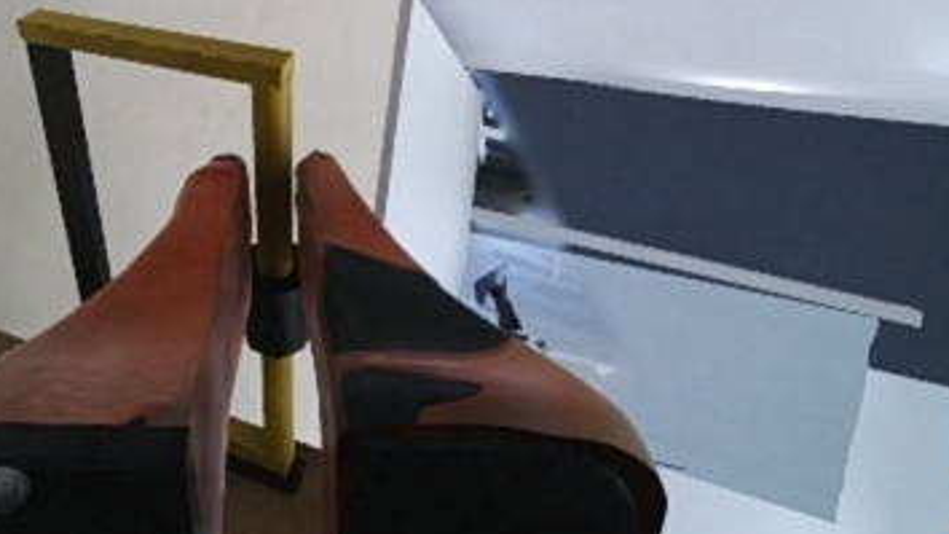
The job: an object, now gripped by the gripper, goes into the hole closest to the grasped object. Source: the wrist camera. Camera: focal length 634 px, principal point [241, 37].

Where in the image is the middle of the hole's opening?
[194, 435]
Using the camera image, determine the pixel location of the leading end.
[189, 421]
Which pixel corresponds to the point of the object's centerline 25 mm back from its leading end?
[181, 355]
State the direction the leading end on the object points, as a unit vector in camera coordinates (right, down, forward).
[0.04, 0.89, 0.45]
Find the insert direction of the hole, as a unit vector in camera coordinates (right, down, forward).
[0.12, 0.88, 0.45]
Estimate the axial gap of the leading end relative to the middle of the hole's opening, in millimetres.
2
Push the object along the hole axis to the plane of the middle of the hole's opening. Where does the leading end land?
[190, 427]
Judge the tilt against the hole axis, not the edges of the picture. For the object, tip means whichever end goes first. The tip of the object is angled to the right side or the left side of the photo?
It is angled to the left side.
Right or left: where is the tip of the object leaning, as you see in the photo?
left
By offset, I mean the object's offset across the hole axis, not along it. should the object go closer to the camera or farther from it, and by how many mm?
closer to the camera, 2 mm
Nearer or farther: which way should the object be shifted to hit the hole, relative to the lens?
Nearer
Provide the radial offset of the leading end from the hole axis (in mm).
3
